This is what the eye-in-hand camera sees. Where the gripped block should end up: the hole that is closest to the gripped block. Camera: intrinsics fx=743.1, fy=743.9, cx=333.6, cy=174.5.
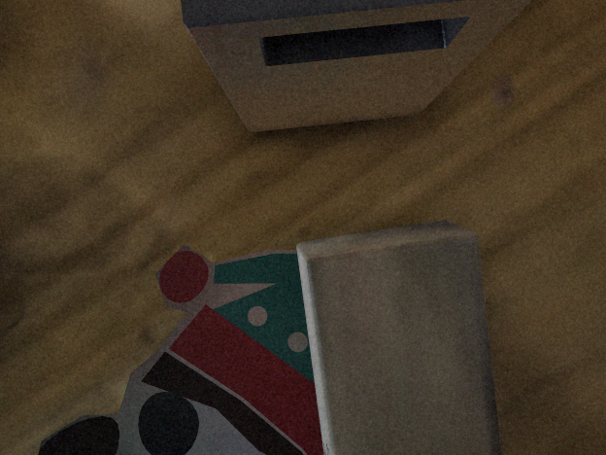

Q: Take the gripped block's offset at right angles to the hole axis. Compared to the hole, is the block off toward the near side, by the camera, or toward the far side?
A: Toward the far side, 14.9 mm.
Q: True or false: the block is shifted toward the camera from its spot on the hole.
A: False
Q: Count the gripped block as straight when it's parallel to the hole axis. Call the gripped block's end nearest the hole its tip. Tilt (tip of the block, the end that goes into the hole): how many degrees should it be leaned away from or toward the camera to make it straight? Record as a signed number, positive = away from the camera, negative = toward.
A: 9°
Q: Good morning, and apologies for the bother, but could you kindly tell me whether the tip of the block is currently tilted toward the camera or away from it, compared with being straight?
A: Toward
